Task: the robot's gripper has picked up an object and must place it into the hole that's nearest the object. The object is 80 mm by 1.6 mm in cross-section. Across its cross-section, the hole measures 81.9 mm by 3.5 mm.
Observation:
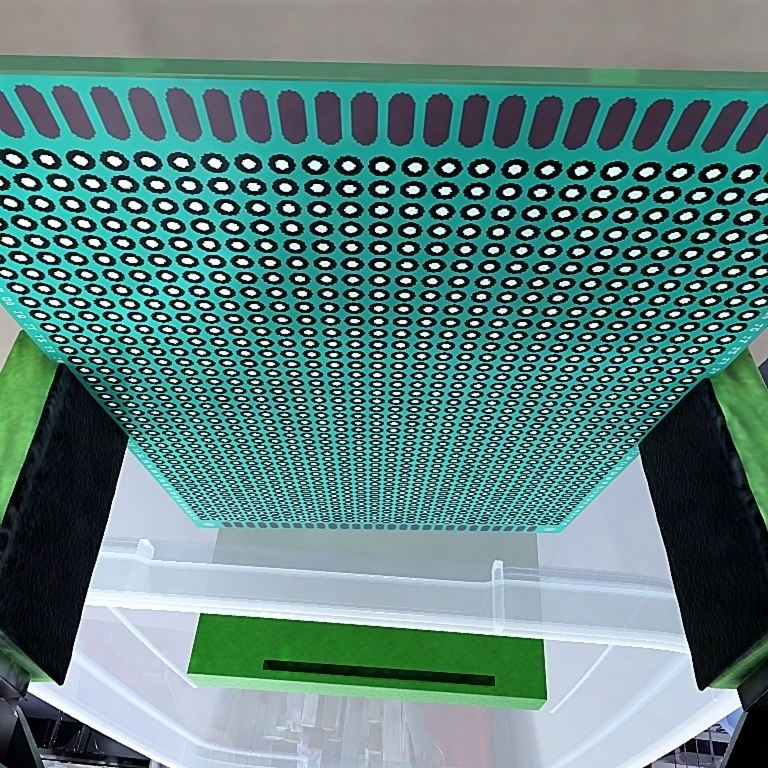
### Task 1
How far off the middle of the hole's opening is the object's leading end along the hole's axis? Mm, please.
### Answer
Can't tell exactly from nearly end-on: roughly 98 to 126 mm. A side view would settle it.
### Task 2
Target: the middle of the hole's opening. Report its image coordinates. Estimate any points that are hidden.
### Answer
(378, 672)
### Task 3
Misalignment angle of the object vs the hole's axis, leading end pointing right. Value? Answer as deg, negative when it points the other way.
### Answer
-1
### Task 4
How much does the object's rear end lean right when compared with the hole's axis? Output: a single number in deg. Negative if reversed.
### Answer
1
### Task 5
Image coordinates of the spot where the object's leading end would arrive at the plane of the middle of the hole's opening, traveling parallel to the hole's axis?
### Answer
(380, 664)
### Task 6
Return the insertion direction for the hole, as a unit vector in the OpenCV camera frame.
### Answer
[0.00, 0.59, 0.81]
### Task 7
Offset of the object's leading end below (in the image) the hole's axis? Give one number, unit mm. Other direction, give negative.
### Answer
-2.9
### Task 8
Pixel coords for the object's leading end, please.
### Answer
(379, 527)
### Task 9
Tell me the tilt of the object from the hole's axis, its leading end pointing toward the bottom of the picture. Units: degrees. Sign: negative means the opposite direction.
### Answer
-10
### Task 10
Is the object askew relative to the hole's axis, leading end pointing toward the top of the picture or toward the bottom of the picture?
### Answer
Up
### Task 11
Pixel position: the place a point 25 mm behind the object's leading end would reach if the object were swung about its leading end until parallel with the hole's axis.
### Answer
(379, 472)
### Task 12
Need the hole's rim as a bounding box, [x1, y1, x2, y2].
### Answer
[262, 659, 495, 686]
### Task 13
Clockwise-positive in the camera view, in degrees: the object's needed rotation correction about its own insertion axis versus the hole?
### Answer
3°
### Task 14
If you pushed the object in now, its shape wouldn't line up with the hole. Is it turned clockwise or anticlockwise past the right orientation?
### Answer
It's turned anticlockwise past it.
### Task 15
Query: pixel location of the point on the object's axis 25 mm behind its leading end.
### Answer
(381, 493)
